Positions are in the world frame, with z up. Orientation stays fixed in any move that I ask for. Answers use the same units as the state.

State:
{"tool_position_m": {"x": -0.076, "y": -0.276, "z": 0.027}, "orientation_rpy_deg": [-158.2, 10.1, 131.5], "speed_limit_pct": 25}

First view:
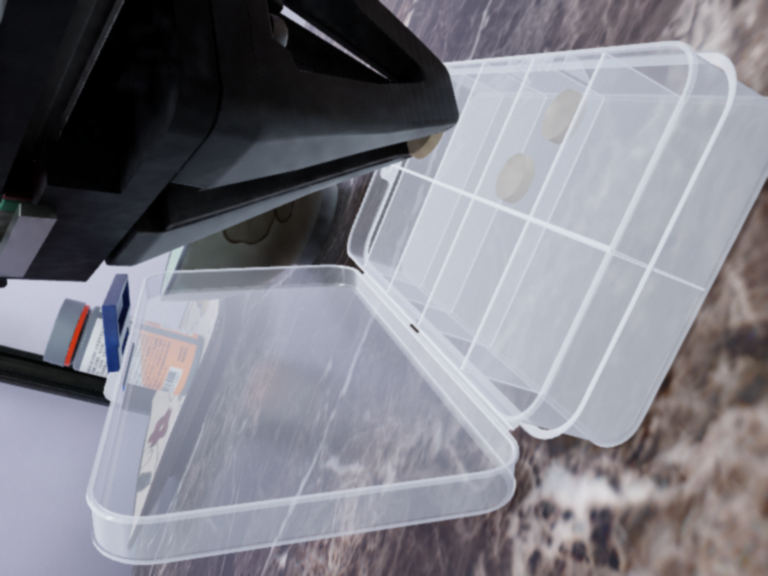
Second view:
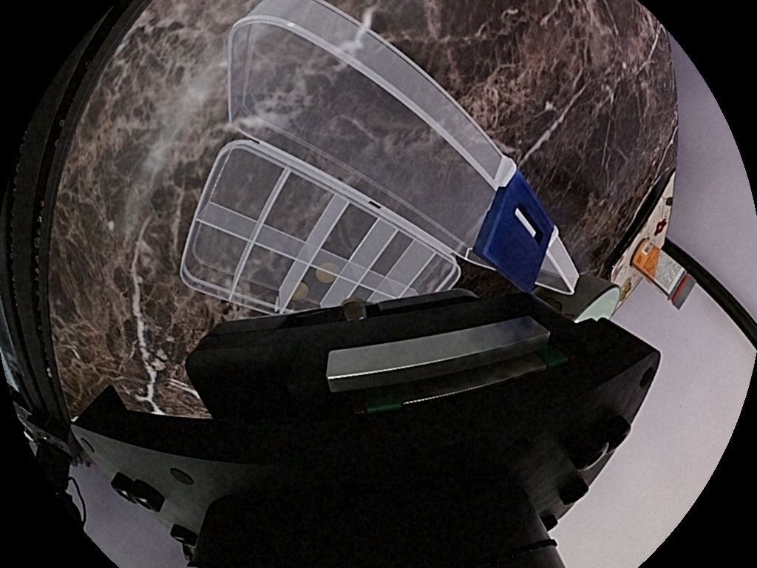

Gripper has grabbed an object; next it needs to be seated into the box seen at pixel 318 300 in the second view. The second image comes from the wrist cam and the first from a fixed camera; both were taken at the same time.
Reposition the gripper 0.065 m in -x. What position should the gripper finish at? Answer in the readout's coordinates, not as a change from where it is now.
{"x": -0.141, "y": -0.276, "z": 0.027}
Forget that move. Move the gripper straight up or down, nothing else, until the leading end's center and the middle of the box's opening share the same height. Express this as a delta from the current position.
{"x": 0.000, "y": 0.000, "z": -0.003}
